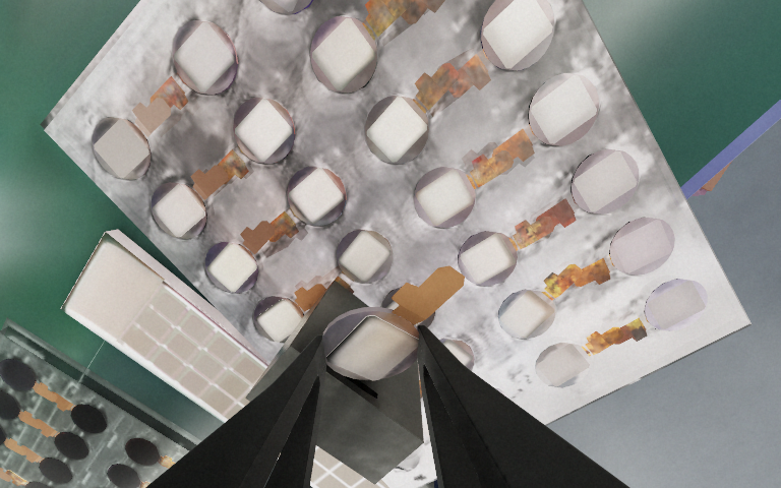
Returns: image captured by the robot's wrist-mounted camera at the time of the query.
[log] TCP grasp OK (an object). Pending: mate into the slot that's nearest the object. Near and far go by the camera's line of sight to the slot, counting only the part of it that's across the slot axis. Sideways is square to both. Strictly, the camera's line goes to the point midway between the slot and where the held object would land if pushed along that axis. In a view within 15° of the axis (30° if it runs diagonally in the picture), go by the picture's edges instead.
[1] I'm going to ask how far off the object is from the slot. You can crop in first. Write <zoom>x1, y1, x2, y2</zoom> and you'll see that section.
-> <zoom>190, 188, 490, 488</zoom>
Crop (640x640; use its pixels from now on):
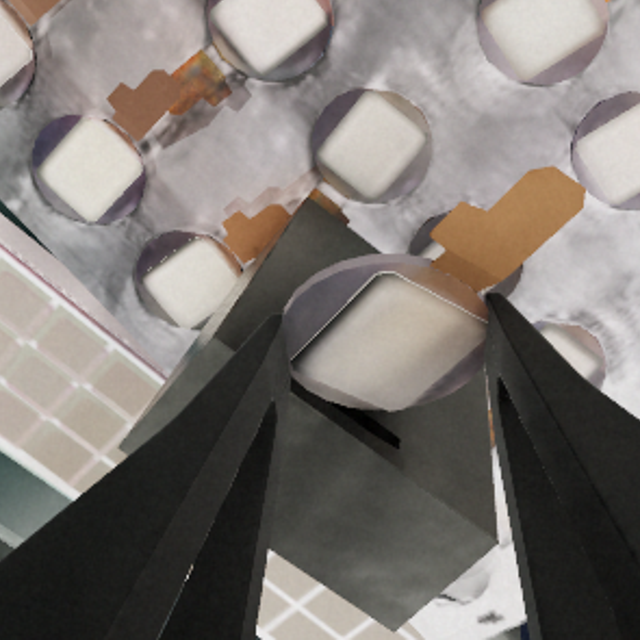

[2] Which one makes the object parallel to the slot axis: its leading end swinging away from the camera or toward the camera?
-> Toward

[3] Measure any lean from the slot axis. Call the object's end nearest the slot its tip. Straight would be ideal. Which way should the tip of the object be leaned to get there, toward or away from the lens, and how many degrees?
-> Toward the lens, 9.5°

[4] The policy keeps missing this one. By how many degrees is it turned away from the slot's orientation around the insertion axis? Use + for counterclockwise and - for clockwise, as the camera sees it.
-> 14.4°

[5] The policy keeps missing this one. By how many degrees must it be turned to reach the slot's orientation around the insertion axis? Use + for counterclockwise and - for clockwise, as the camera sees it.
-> -14.4°

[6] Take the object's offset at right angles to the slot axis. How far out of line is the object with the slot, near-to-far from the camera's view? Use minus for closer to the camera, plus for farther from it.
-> -11.8 mm

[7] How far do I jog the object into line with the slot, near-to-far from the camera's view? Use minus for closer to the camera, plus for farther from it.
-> +11.8 mm

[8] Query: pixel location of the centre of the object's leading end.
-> (330, 396)

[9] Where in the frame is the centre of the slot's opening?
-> (329, 395)

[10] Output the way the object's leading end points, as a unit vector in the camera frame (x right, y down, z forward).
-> [-0.60, 0.71, 0.38]

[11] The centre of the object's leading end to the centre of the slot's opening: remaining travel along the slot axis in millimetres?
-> 9.2 mm

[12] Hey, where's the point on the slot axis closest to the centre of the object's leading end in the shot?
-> (353, 369)

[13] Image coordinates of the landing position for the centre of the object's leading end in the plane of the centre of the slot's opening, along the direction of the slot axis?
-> (303, 423)
